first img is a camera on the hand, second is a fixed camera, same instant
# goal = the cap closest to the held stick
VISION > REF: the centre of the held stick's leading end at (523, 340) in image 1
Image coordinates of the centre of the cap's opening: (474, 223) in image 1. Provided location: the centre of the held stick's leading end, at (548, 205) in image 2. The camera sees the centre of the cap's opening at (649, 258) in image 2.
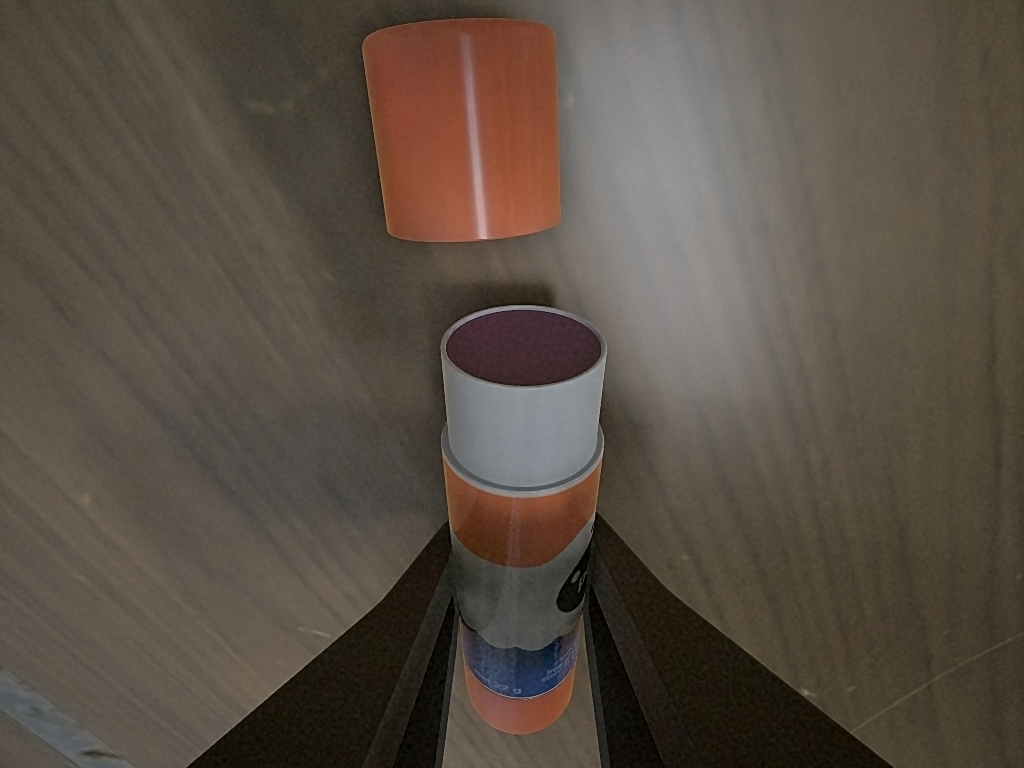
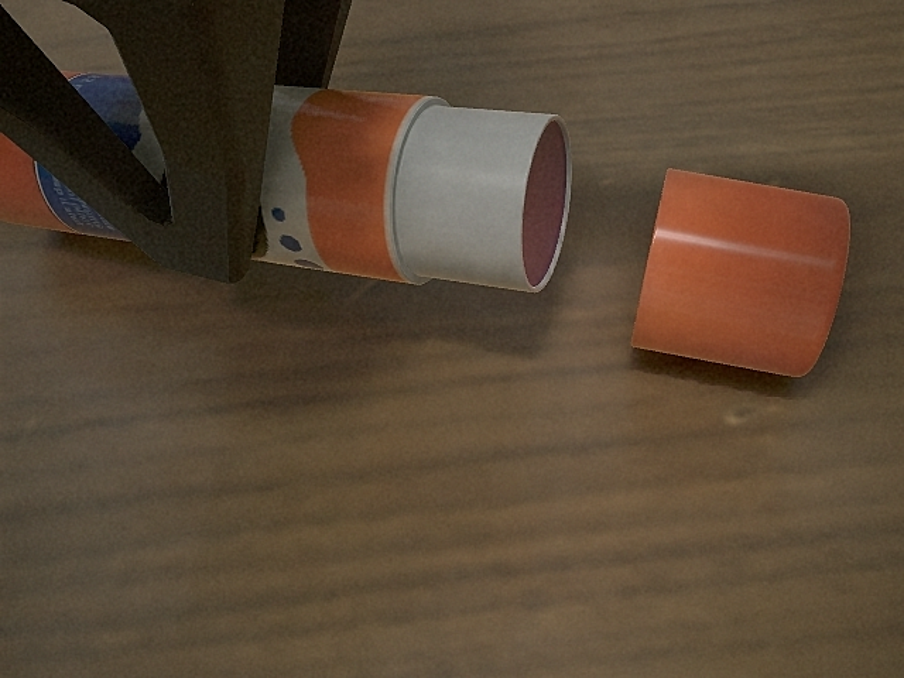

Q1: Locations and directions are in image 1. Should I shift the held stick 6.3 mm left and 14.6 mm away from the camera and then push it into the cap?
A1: Not yet. Tilt the held stick's tail end 3 degrees right and 8 degrees towards the camera, pivoting on its leading end. Then make that move, and push it straight in.
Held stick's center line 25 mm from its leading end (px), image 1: (522, 466)
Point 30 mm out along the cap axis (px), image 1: (488, 391)
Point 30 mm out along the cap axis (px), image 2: (459, 223)
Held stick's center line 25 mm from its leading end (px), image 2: (385, 187)
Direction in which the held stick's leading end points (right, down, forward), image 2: [0.93, 0.16, -0.34]
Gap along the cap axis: 14.6 mm
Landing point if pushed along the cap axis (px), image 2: (655, 223)
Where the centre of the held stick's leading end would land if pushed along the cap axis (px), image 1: (518, 240)
